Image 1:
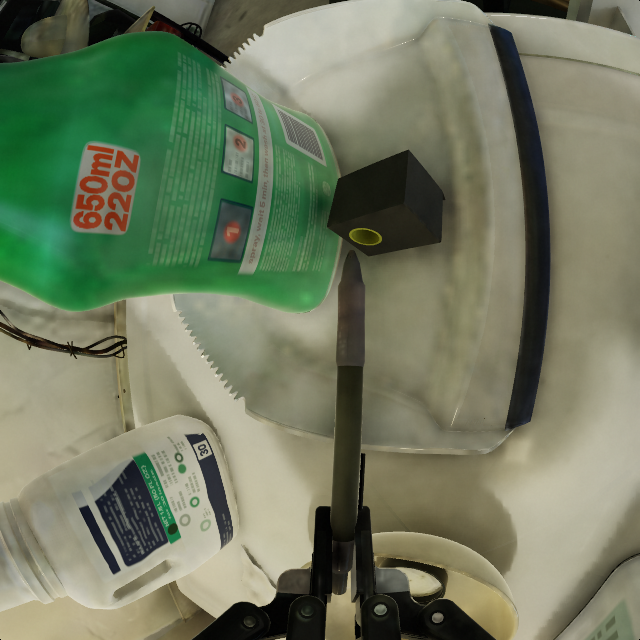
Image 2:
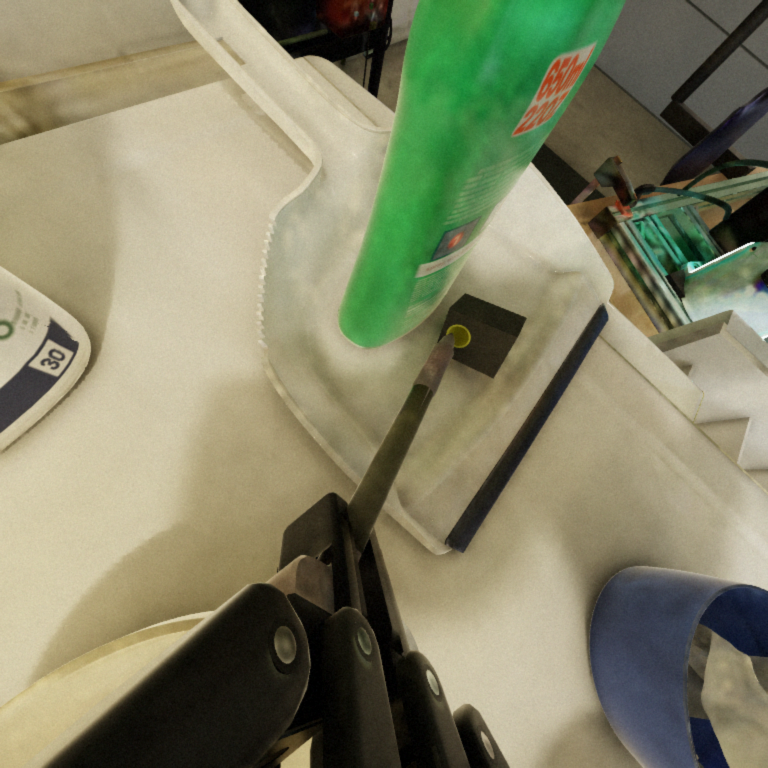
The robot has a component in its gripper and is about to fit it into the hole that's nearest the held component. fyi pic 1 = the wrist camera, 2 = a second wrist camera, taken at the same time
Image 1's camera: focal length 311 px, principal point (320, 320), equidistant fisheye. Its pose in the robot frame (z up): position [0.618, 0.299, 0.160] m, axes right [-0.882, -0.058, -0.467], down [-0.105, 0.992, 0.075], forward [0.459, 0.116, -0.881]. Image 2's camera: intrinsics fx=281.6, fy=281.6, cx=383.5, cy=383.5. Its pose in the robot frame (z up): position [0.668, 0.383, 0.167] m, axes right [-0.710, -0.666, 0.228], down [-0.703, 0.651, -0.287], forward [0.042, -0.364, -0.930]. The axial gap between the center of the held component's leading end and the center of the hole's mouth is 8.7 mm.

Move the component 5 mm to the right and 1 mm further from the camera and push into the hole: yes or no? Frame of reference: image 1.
No. Tilt the component's tail end 9.4 degrees to the left, pivoting on its leading end. Then make that move, and slide it straight in.
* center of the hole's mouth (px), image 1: (365, 237)
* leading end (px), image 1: (351, 251)
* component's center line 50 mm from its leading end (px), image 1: (350, 372)
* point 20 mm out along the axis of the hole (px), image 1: (358, 278)
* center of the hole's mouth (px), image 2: (458, 336)
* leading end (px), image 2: (451, 334)
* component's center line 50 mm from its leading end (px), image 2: (420, 395)
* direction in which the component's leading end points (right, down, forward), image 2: [0.42, -0.64, 0.64]
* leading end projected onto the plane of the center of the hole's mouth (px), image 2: (456, 328)
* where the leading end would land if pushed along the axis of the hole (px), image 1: (355, 233)

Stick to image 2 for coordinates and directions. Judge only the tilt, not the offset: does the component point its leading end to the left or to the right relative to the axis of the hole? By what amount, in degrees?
left, 6.1 degrees

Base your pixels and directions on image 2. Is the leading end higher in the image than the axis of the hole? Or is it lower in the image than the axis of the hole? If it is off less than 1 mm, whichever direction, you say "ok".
higher

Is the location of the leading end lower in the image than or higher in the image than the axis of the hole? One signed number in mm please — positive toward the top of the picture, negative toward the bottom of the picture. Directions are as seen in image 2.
4
